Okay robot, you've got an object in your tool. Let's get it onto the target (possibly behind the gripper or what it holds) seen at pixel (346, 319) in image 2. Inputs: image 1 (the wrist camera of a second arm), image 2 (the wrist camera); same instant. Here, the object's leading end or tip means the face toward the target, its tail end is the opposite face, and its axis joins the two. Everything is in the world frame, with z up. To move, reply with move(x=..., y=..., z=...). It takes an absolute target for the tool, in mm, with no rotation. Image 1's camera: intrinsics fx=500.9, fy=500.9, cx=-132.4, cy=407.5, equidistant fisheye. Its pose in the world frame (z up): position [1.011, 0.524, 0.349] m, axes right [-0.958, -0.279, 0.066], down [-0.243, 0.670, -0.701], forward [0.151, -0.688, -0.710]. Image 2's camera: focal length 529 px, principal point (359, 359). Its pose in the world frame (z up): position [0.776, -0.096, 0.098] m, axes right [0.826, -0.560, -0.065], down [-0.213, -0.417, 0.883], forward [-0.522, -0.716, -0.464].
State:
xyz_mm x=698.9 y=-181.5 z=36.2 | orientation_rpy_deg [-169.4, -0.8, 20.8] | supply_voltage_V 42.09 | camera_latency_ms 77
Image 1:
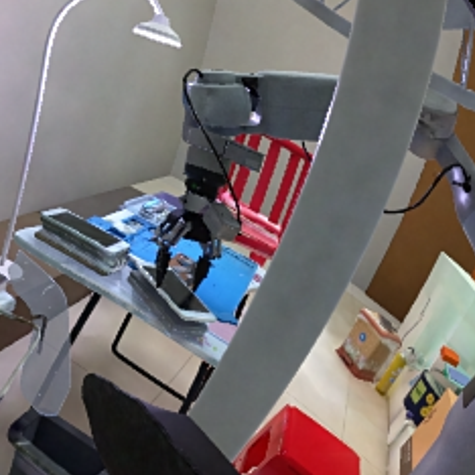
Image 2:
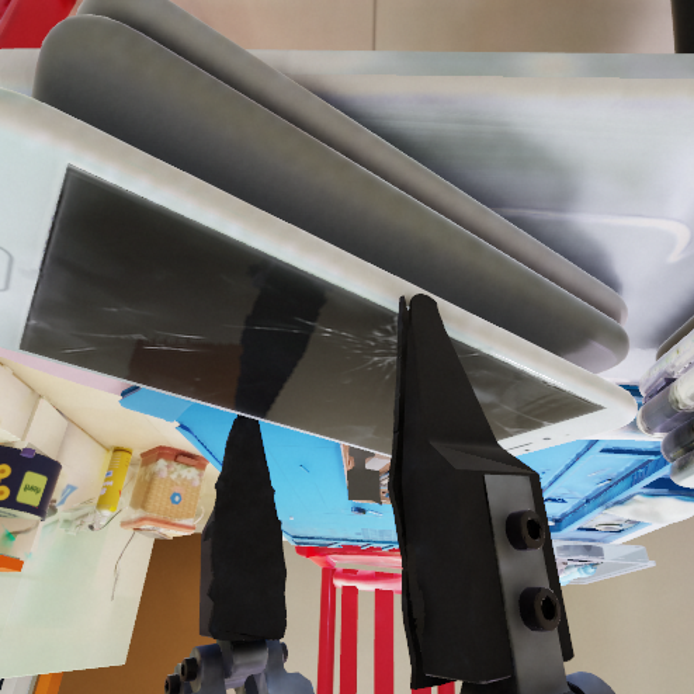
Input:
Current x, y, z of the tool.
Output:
x=698.9 y=-181.5 z=36.2
